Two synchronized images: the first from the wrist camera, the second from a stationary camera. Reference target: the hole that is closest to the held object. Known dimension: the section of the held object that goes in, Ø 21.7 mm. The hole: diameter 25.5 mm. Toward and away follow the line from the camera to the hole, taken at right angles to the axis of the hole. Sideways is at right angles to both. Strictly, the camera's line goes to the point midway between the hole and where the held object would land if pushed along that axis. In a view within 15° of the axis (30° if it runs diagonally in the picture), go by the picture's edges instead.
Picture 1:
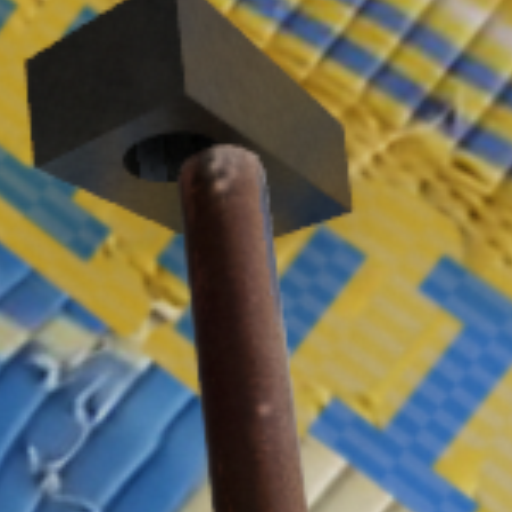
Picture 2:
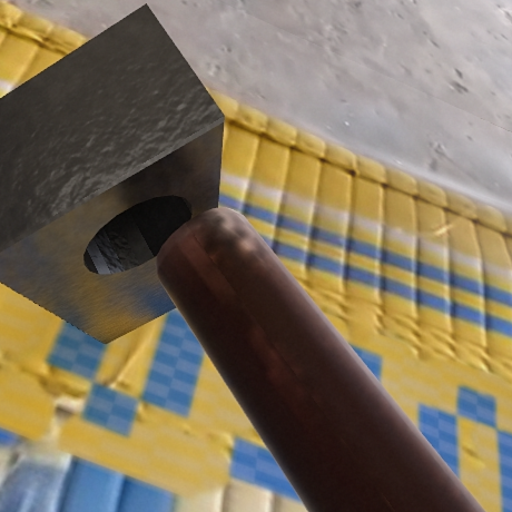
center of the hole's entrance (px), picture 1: (173, 158)
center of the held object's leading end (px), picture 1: (220, 169)
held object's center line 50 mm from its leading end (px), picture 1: (242, 361)
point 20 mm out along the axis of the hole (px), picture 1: (181, 235)
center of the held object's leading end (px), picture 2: (195, 243)
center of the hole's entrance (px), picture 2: (138, 239)
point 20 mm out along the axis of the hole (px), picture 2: (181, 319)
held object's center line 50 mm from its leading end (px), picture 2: (349, 456)
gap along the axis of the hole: 5 mm
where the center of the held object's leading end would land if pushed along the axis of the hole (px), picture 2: (184, 224)
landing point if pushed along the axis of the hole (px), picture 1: (217, 149)
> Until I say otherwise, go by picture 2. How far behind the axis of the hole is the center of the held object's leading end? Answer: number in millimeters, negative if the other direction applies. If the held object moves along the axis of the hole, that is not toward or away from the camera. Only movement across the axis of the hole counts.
6
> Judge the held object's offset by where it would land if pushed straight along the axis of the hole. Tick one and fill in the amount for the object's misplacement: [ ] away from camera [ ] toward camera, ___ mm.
Away from camera, 6 mm
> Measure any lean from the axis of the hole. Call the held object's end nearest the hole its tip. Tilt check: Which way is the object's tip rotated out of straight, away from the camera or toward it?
The tip is rotated 4° away from the camera.
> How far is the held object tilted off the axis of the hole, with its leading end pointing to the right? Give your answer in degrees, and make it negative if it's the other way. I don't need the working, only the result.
-4
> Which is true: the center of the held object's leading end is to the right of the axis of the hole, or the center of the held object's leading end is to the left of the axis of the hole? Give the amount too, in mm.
right, 10 mm
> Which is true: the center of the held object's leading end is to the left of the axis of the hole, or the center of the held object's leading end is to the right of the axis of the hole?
right
